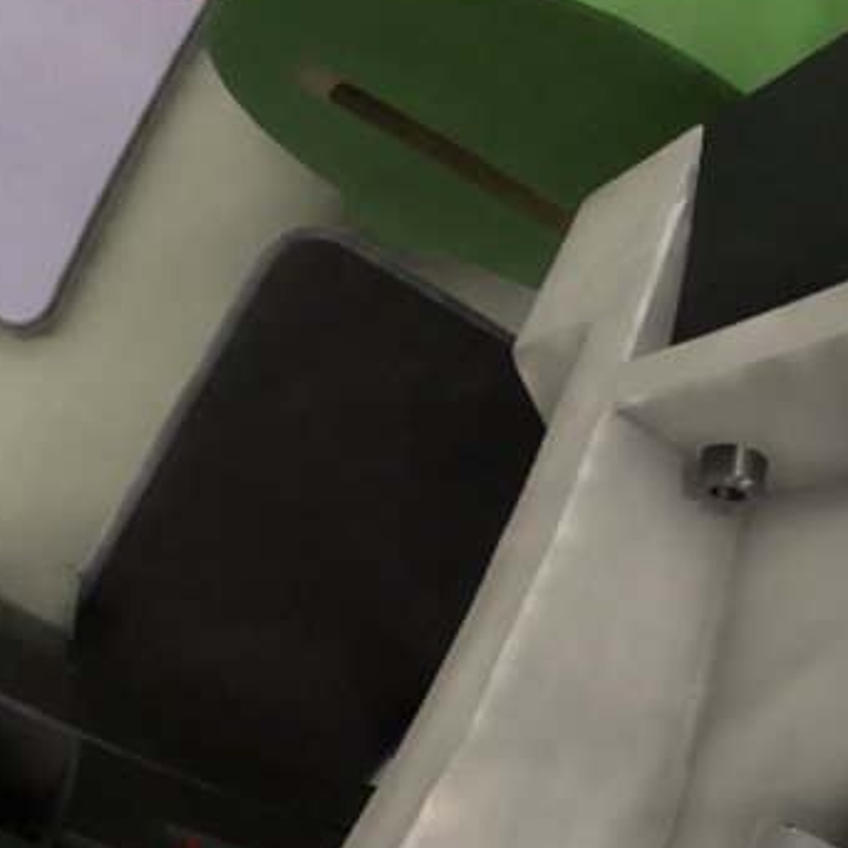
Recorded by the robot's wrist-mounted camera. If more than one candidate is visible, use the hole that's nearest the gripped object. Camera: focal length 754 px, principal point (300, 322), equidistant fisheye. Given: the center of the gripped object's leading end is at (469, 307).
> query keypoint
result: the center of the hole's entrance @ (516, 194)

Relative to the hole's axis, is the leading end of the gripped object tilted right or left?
right
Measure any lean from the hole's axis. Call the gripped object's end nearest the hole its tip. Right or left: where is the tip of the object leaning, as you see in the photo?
right
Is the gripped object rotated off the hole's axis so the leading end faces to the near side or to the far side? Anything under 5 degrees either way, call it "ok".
near side
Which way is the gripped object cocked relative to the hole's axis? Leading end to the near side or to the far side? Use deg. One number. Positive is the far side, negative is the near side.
-6
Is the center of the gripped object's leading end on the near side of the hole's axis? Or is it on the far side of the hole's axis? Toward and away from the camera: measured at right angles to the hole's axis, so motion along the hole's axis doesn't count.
far side
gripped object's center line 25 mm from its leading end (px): (400, 426)
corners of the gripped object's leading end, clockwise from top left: (316, 217), (325, 217), (608, 392), (583, 381)
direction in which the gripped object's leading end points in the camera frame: [0.50, -0.87, -0.05]
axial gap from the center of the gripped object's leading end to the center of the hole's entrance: 22 mm
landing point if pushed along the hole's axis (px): (515, 202)
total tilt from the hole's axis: 8 degrees
